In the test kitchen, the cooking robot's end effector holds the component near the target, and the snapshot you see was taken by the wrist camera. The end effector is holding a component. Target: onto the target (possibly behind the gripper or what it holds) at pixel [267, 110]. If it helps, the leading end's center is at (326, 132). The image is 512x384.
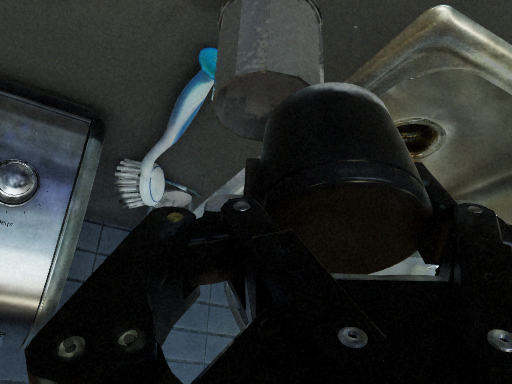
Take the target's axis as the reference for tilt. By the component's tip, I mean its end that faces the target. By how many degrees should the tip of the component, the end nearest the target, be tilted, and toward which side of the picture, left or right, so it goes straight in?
2.7° to the right
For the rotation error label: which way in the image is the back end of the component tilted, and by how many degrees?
Right, 2.7°
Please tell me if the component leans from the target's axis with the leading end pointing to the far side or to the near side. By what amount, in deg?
far side, 11.9°
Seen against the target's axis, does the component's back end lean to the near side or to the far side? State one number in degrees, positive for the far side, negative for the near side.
-11.9
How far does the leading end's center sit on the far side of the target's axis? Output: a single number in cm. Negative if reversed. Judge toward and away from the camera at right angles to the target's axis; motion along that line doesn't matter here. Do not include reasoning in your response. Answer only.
-0.35
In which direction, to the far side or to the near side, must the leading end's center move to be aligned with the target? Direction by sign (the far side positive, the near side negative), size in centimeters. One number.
+0.35
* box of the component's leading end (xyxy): [264, 80, 389, 173]
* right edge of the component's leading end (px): (389, 129)
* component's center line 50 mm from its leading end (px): (339, 234)
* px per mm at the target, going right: 2.3
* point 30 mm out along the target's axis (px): (264, 170)
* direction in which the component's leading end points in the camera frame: [0.01, -0.77, 0.64]
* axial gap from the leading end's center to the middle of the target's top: 1.42 cm
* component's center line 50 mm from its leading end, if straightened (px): (330, 248)
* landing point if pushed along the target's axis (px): (325, 104)
